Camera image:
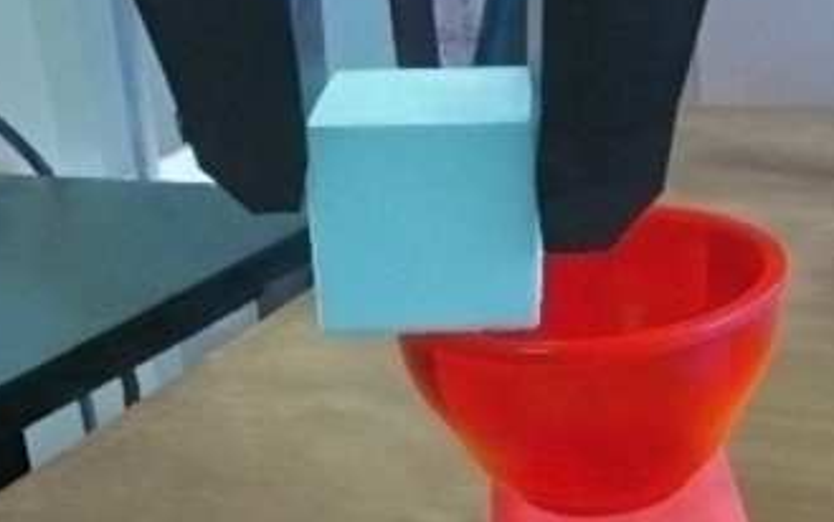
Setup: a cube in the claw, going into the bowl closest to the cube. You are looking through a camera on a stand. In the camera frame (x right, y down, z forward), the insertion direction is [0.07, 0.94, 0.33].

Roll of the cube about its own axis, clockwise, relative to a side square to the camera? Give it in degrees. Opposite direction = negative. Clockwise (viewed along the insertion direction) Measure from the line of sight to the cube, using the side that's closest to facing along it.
6

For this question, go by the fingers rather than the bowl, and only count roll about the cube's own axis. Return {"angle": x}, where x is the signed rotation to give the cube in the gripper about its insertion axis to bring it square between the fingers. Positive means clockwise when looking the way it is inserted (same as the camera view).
{"angle": -3}

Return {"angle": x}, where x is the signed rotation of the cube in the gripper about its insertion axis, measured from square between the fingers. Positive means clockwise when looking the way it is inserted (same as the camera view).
{"angle": 3}

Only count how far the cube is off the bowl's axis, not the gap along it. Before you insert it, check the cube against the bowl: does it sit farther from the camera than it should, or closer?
Closer

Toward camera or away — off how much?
5.8 mm toward the camera.

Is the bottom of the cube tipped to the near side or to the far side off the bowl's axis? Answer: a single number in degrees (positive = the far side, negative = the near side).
1

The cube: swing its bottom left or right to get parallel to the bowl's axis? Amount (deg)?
Right, 3°

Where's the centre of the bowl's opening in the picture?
(584, 267)

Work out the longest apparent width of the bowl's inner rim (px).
364 px

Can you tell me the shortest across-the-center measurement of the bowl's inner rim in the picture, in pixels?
127 px

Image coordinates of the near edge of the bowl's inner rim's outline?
(601, 337)

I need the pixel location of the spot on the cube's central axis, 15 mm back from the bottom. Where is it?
(430, 165)

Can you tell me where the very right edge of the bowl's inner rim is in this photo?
(763, 248)

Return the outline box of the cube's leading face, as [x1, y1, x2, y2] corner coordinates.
[318, 253, 543, 339]

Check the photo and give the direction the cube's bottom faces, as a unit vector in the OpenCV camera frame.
[0.01, 0.94, 0.34]

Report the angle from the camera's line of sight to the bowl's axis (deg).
70°

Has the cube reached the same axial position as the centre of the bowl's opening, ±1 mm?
Yes

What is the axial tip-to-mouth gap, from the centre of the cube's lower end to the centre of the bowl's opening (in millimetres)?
0.9 mm

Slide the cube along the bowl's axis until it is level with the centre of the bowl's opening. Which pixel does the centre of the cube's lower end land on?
(439, 301)
